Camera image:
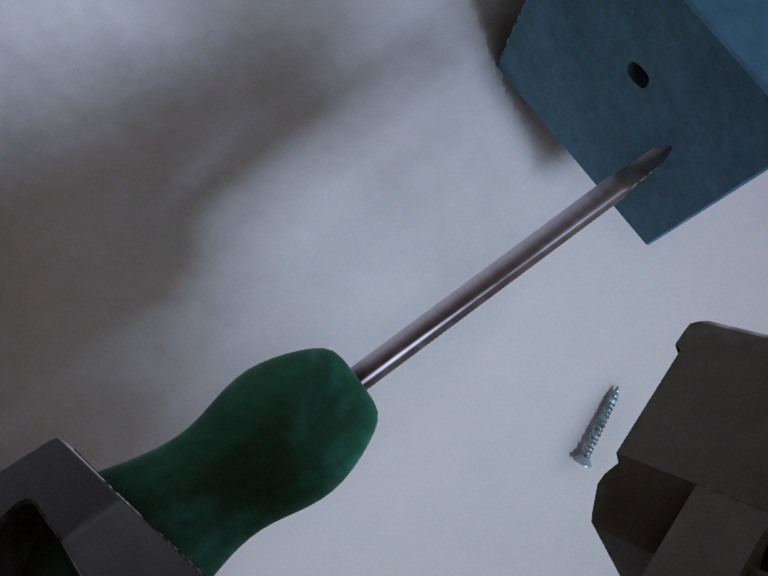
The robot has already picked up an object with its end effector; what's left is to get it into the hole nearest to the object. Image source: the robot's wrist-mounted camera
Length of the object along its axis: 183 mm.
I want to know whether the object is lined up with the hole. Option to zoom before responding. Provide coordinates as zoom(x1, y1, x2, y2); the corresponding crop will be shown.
zoom(458, 0, 768, 310)
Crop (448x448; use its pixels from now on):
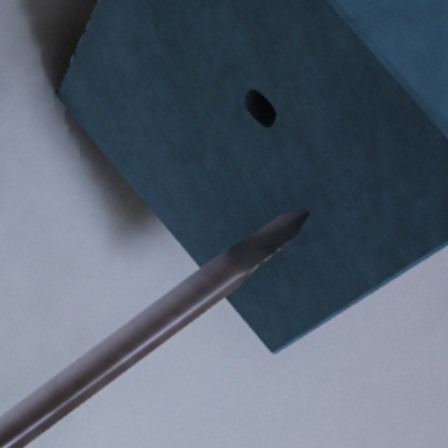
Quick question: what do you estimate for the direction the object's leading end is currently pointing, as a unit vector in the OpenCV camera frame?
[0.80, -0.58, 0.14]
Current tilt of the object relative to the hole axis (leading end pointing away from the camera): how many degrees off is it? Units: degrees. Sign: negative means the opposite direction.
-2
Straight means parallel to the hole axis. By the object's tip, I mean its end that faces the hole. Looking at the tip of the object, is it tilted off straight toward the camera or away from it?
Toward
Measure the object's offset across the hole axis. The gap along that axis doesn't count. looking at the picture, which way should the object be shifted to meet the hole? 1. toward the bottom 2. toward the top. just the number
2
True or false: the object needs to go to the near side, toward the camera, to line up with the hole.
False
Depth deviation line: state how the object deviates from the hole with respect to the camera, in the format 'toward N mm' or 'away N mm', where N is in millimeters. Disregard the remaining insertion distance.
toward 2.1 mm
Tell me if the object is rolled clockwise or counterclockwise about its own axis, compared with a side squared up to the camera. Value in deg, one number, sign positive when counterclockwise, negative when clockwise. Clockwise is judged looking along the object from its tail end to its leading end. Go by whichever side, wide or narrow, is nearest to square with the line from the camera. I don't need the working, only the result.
4
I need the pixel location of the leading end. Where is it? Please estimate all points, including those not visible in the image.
[307, 212]
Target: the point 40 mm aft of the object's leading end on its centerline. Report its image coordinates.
[71, 387]
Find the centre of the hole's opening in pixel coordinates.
[260, 108]
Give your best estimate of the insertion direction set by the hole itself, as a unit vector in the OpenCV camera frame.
[0.78, -0.60, 0.17]
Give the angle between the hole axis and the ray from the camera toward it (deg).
59°
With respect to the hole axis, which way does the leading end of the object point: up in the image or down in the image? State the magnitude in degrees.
Down, 1°
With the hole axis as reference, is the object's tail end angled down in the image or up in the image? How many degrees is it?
Up, 1°
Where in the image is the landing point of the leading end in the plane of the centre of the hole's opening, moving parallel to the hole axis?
[335, 190]
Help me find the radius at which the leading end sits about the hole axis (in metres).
0.0150 m
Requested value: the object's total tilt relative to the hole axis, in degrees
3°
